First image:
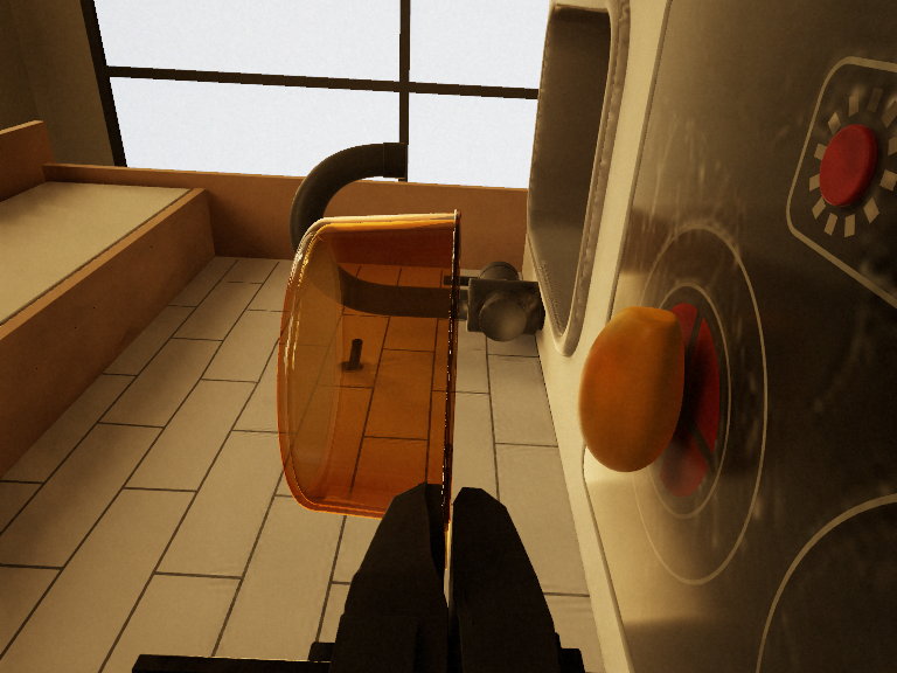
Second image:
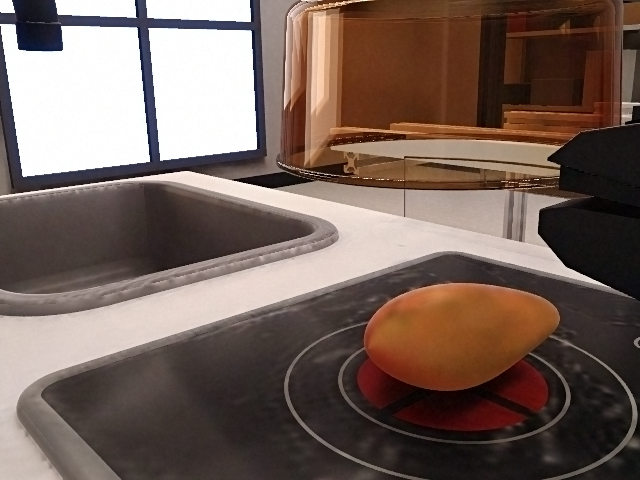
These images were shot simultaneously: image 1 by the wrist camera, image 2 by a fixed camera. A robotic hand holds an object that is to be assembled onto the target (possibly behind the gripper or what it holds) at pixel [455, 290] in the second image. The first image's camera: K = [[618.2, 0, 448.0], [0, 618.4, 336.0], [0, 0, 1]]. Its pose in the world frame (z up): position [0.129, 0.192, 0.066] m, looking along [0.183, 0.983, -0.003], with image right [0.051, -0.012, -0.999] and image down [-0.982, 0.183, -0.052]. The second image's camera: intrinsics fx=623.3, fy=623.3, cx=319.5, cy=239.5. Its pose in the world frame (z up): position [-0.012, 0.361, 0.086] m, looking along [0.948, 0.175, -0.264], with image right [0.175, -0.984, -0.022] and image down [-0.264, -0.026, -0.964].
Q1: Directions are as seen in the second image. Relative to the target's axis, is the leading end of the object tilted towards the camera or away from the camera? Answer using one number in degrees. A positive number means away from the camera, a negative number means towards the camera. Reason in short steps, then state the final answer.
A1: If it were straight, the object would be seen about 82° from end-on
It's seen about 82° from end-on
Its back end leans 82 - 82 = 0°
Answer: 0
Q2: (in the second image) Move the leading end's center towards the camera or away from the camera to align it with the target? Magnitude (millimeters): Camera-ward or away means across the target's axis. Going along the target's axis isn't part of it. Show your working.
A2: The second image: leading end at (441, 158), target at (455, 290)
The first image: leading end at (454, 368), target at (580, 395)
Let g be the gap along the axis, d the offset away from the second image's camera, and s the offset to the right in the second image
s ≈ -4.5 mm
In the second image it looks 33.7 mm out along the axis: 0.94 g + 0.34 d = 33.7
In the first image it looks -5.6 mm across the axis (down is positive): -1.0 d - 0.07 s = -5.6
Solving: g = 33.7 mm, d = 5.9 mm
Answer: 5.9 mm towards
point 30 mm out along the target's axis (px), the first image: (467, 389)
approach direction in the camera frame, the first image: [1.00, 0.05, 0.00]
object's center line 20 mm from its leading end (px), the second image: (443, 77)
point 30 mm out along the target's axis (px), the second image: (459, 176)
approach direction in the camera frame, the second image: [0.02, 0.96, 0.26]
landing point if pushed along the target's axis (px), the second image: (438, 282)
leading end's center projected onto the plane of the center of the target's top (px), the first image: (577, 374)
